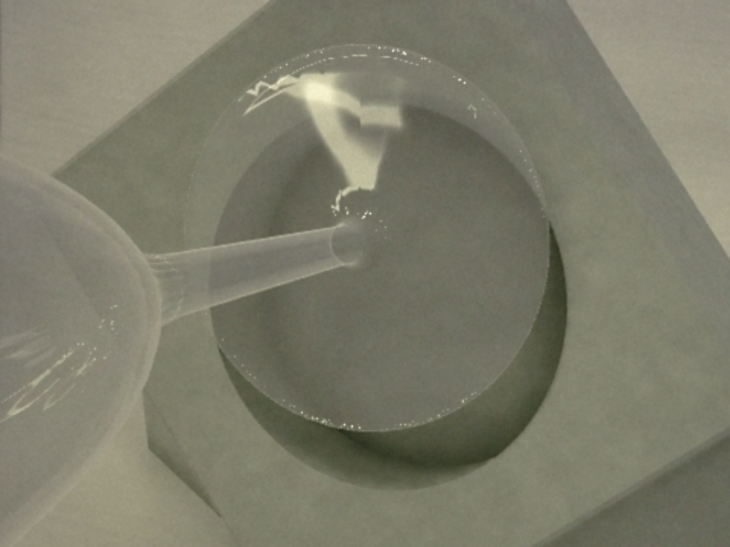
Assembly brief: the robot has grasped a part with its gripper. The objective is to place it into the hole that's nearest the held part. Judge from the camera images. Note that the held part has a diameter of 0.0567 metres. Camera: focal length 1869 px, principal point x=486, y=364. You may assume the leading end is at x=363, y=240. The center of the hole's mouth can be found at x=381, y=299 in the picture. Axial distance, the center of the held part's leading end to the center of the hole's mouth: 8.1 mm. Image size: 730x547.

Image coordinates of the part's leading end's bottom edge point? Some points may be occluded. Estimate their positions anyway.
x=409, y=426
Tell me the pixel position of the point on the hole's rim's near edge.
x=561, y=257
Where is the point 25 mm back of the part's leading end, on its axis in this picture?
x=299, y=255
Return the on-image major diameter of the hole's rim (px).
391
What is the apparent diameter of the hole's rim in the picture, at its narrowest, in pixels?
353
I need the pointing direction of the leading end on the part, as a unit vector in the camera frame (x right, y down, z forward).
[0.28, -0.15, 0.95]
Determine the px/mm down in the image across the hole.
6.6
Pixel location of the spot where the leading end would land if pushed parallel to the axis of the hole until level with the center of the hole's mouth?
x=385, y=235
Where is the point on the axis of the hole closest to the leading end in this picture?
x=359, y=305
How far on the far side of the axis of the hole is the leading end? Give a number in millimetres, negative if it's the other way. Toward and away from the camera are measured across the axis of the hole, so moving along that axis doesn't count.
-3.1
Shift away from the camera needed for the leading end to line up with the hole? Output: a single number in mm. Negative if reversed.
3.1
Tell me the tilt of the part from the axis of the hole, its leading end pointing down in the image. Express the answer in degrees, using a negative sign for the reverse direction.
-1
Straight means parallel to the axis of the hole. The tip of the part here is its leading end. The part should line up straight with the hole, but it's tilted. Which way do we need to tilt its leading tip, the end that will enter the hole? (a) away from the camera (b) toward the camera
b
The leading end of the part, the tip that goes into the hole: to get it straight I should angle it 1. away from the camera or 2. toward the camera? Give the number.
2
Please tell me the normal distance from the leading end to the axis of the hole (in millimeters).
9.7
